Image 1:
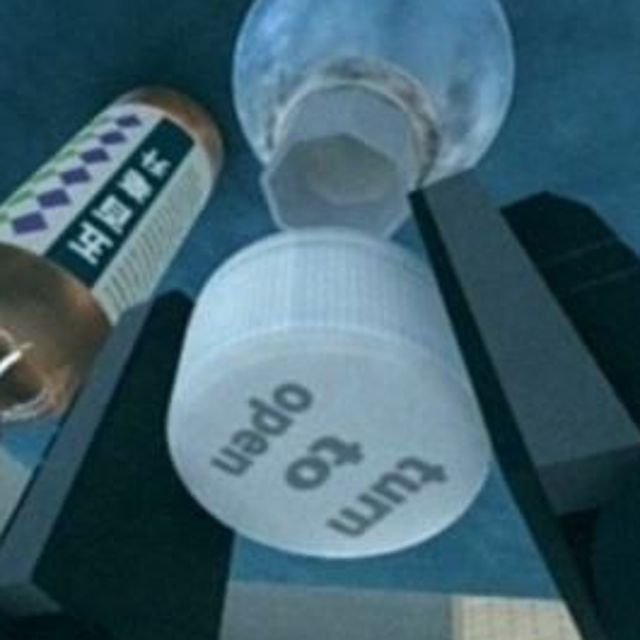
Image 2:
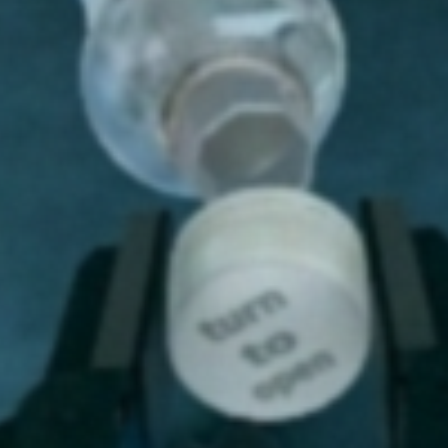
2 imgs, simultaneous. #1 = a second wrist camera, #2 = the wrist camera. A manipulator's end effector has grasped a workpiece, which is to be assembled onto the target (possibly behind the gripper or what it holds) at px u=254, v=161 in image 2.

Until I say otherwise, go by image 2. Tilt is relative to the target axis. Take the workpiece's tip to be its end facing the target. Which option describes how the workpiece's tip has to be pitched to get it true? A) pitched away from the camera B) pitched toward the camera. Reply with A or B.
A
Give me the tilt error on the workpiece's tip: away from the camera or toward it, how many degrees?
Toward the camera, 2°
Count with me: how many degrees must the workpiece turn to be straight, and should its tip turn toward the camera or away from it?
2 degrees, away from the camera.
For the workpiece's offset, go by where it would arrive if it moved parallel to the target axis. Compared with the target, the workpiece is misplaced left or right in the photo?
Left
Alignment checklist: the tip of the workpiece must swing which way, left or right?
left
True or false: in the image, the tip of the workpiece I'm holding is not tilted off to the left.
True
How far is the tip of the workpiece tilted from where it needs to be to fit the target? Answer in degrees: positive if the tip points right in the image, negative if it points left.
+13°
